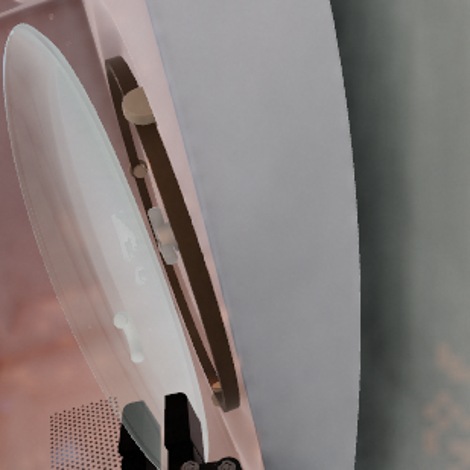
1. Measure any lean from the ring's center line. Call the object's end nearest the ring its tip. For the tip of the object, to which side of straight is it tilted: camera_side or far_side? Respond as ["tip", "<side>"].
["tip", "camera_side"]
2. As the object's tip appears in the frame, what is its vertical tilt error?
Tip tilted up
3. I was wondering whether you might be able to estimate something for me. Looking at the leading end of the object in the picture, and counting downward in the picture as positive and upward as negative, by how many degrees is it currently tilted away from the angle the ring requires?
-2°
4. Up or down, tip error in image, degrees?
Up 2°
